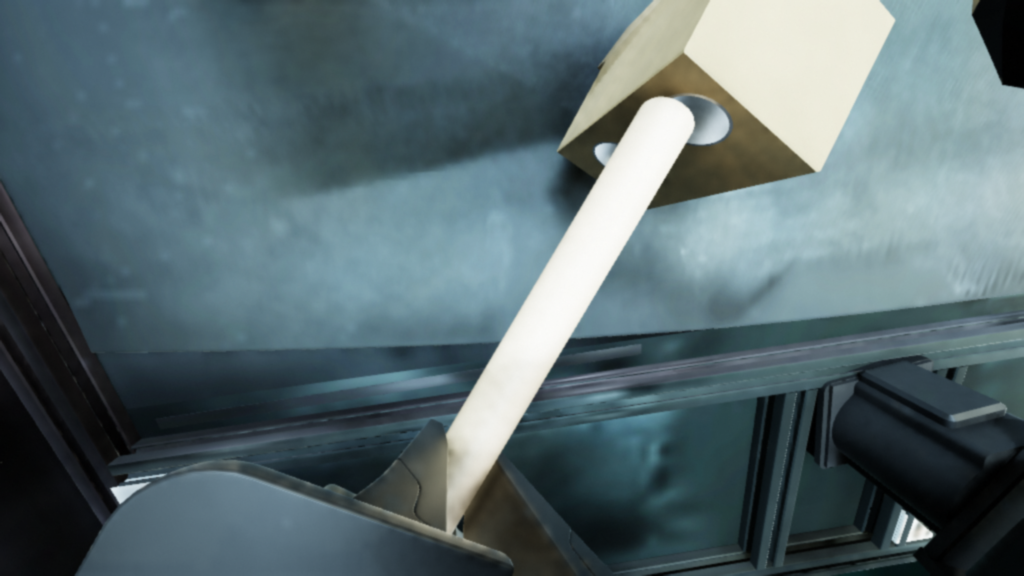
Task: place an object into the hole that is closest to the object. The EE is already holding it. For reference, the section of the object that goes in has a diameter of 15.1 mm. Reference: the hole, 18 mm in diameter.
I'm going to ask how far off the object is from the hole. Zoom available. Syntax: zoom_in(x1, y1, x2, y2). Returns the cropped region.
zoom_in(510, 0, 820, 310)
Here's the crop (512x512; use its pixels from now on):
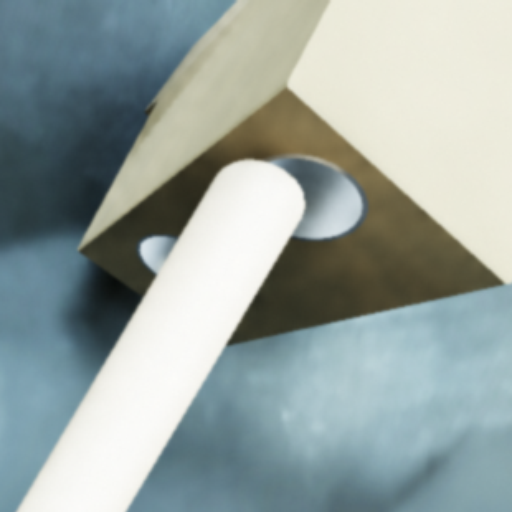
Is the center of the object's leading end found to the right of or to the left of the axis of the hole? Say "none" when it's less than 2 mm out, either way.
Left
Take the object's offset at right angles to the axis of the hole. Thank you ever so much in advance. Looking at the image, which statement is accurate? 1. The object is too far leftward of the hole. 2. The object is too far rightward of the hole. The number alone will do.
1
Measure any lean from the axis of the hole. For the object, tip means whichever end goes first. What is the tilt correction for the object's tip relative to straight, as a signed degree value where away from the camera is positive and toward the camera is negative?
+3.9°
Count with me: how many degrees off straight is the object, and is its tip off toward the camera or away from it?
3.9 degrees, toward the camera.
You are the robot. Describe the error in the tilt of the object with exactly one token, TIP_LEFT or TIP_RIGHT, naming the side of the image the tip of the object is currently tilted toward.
TIP_RIGHT
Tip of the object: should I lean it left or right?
Left.
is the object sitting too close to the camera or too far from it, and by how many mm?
too close to the camera, 2 mm
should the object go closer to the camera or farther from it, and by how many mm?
farther from the camera, 2 mm
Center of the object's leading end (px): (264, 185)
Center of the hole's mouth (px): (300, 201)
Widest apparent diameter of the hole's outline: 119 px
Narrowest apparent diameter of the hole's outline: 77 px
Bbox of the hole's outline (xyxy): [245, 158, 362, 238]
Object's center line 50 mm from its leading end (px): (104, 462)
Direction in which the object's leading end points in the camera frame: [0.50, -0.87, -0.02]
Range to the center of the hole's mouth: 11.2 cm
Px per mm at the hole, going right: 6.5
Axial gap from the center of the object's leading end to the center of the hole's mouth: 1 mm
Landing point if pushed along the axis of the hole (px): (268, 177)
